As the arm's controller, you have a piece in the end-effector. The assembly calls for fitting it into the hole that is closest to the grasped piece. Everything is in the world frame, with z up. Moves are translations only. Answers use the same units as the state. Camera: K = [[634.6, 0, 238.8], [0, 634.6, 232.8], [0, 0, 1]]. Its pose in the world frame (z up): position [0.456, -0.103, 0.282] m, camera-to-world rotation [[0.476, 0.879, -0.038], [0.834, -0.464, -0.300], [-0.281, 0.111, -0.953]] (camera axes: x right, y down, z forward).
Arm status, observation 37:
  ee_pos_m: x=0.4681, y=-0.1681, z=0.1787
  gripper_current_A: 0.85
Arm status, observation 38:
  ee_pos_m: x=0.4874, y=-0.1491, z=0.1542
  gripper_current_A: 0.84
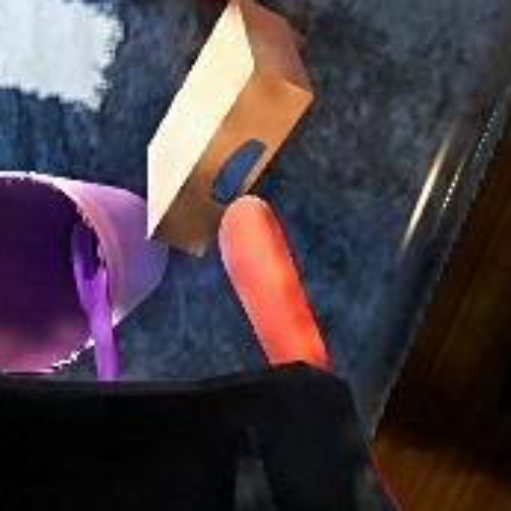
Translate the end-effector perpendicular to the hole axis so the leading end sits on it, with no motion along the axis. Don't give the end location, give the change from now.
x=0.0002, y=0.0019, z=-0.0002

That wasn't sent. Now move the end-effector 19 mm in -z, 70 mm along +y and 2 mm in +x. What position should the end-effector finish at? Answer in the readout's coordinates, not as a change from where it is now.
x=0.4894, y=-0.0791, z=0.1352
